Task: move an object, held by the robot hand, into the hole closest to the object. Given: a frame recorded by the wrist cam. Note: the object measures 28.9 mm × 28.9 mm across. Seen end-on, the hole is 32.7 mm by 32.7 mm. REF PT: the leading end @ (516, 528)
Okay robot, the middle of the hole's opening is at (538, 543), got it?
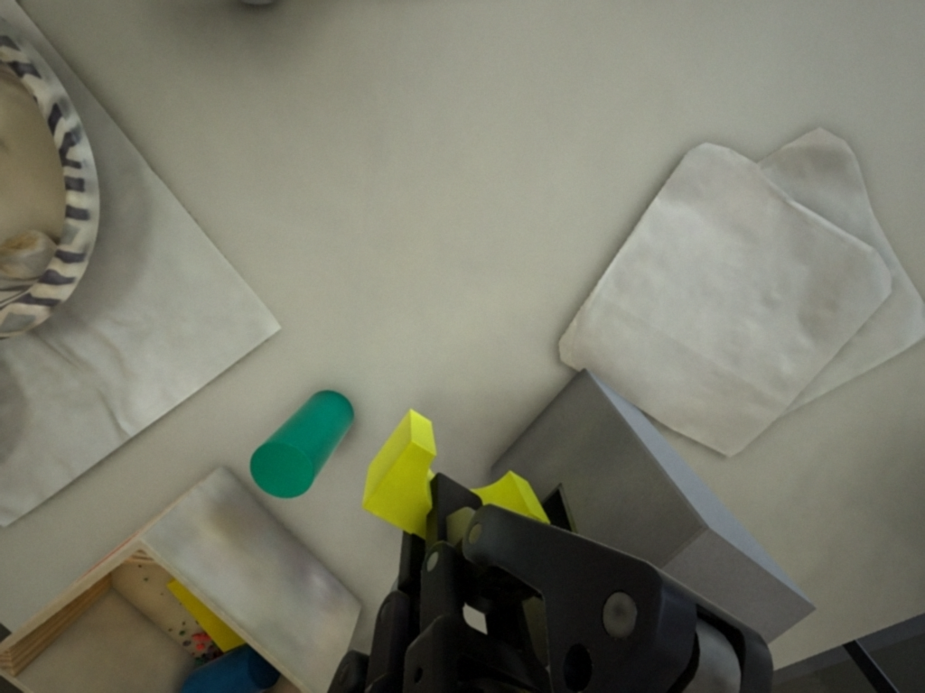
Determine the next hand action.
Tilt the object's rear end 4 degrees up in the image and 5 degrees farther from the camera, pivoting on its leading end. Turn it 9 degrees clockwise, as seen from its rear end. Move the object 8 mm closer to the camera. Then slide it straight in.
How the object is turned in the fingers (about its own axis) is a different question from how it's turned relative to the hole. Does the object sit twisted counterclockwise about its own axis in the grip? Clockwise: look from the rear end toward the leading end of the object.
yes
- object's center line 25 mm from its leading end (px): (466, 499)
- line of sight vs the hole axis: 59 degrees
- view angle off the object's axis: 58 degrees
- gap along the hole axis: 7 mm
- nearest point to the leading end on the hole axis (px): (524, 534)
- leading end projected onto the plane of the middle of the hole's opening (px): (529, 537)
